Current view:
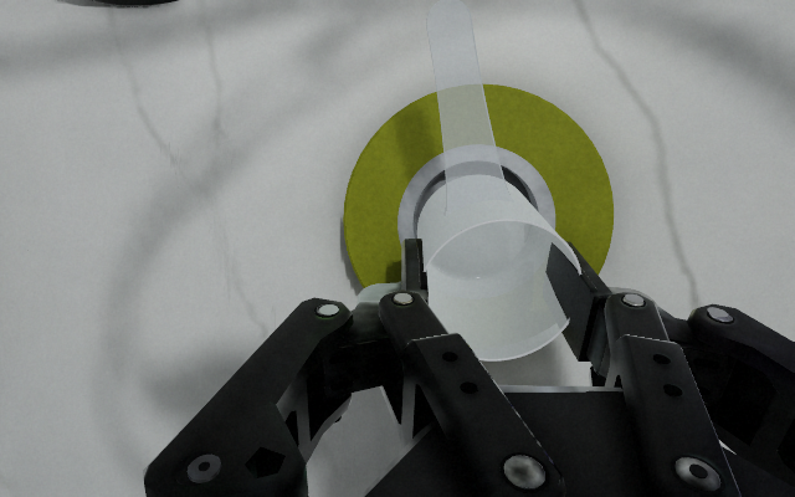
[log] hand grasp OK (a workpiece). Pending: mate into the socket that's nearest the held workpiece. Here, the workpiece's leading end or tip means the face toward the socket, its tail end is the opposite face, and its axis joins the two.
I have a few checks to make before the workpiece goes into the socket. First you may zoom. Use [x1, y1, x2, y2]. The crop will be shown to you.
[330, 70, 600, 340]
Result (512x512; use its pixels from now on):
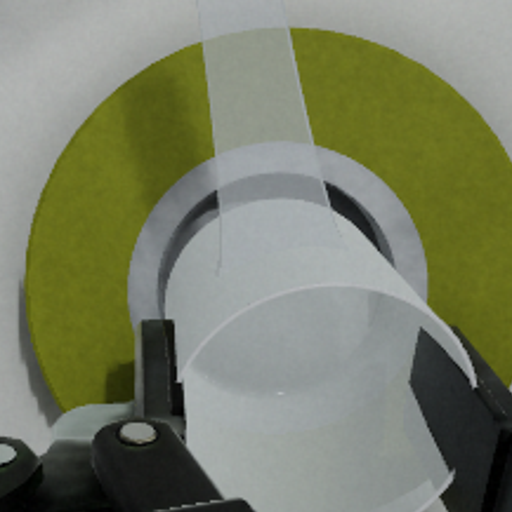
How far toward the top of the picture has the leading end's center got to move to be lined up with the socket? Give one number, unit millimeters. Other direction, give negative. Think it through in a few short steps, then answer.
Leading end at (273, 301), socket at (275, 292)
Gap along the axis ≈ 7.9 mm
Pushed straight in, it lands at (270, 294)
Its miss has a component of 2.1 px toward the bottom of the picture
Scale that way ≈ 4.78 px/mm
Offset = 2.1 / 4.78 = 0.4 mm
So: 0.4
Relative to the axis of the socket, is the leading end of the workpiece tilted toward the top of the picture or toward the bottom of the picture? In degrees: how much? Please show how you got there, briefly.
Leading end at (273, 301)
30 mm back along its center line: (300, 370)
If it were straight, that would be at (285, 333)
The difference has a component of 38.1 px toward the bottom of the picture
At about 5.77 px/mm, that's 38.1 / 5.77 = 6.6 mm
Its tail end leans asin(6.6 / 30) = 13° that way, so its leading end points toward the top of the picture
So: 13° up
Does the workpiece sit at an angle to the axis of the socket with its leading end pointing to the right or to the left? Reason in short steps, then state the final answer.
Leading end at (273, 301)
30 mm back along its center line: (300, 370)
If it were straight, that would be at (285, 333)
The difference has a component of 16.5 px to the right
At about 6.02 px/mm, that's 16.5 / 6.02 = 2.7 mm
Its tail end leans asin(2.7 / 30) = 5° that way, so its leading end points to the left
So: left
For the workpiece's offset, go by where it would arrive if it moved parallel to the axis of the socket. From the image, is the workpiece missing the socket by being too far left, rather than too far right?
Yes
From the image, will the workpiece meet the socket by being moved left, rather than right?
No
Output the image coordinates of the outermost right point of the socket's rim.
(397, 294)
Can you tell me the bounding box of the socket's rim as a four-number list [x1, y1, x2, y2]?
[157, 172, 397, 406]
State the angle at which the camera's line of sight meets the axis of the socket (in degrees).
11
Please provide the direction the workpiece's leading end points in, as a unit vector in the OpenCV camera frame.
[-0.01, -0.43, 0.90]
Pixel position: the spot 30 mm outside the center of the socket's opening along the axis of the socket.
(288, 321)
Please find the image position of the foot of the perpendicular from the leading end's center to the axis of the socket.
(278, 299)
